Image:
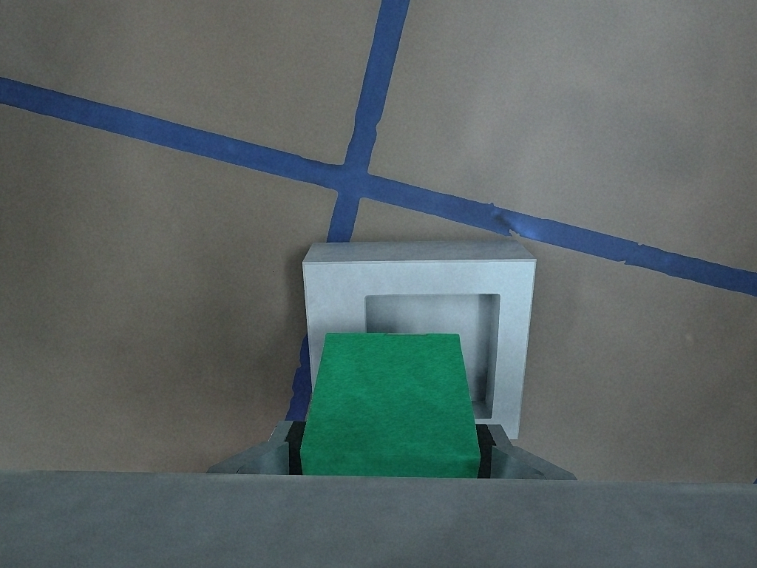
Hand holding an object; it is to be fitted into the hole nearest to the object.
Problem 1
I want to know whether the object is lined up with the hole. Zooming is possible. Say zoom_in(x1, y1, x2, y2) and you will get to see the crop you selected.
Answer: zoom_in(150, 138, 580, 568)
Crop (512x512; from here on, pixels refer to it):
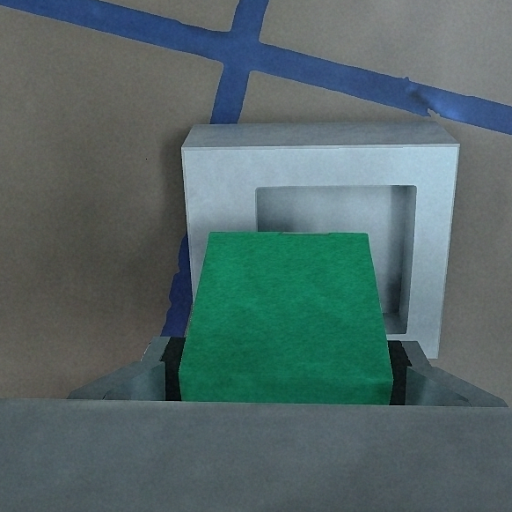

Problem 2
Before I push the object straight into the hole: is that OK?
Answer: No. Tilt the object's rear end 11 deg closer to the camera, pivoting on its leading end. Move the object 16 mm right and 2 mm closer to the camera. Then guide it straight in.

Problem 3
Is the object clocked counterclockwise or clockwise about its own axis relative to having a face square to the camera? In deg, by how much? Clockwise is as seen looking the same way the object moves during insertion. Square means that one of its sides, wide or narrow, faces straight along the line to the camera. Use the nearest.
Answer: 2 deg clockwise
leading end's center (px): (287, 297)
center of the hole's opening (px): (333, 264)
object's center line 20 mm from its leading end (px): (288, 348)
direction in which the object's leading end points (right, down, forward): [0.01, -0.52, 0.85]
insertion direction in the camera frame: [0.01, -0.34, 0.94]
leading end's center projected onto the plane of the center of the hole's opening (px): (286, 275)
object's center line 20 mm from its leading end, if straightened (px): (288, 337)
